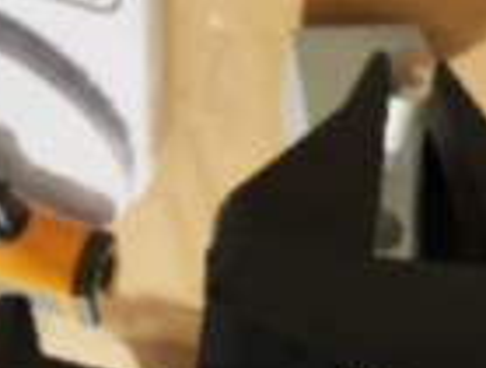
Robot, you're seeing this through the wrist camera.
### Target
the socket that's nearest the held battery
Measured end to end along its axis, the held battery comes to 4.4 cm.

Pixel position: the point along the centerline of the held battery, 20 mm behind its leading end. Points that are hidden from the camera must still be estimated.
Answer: x=396, y=121
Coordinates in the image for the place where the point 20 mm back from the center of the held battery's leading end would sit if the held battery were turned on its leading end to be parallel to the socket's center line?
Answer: x=402, y=104
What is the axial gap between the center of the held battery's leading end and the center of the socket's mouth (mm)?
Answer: 34.1
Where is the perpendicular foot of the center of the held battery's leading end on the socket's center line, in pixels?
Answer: x=400, y=158
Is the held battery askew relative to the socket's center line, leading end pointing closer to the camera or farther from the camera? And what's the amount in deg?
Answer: 13° farther
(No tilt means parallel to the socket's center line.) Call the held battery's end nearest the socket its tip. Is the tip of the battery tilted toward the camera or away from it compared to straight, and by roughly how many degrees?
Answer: Away from the camera, 13°
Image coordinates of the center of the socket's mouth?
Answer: x=377, y=229
